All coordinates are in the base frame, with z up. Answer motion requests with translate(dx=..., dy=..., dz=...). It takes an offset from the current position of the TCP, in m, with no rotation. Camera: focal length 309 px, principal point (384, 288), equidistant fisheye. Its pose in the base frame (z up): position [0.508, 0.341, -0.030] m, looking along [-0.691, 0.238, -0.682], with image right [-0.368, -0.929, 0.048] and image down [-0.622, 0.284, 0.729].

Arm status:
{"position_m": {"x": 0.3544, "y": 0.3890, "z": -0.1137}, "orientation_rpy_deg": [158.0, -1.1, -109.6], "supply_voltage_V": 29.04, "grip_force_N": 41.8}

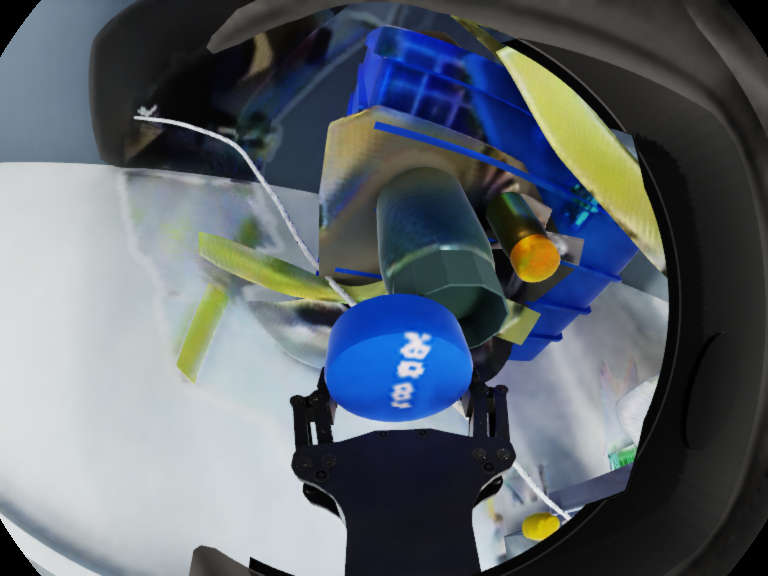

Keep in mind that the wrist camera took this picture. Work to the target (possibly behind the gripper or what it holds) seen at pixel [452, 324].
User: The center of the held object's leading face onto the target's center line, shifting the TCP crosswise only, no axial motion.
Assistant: translate(dx=-0.0060, dy=-0.0326, dz=0.0000)

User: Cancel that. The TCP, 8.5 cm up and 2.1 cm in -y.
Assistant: translate(dx=0.0000, dy=-0.0210, dz=0.0850)
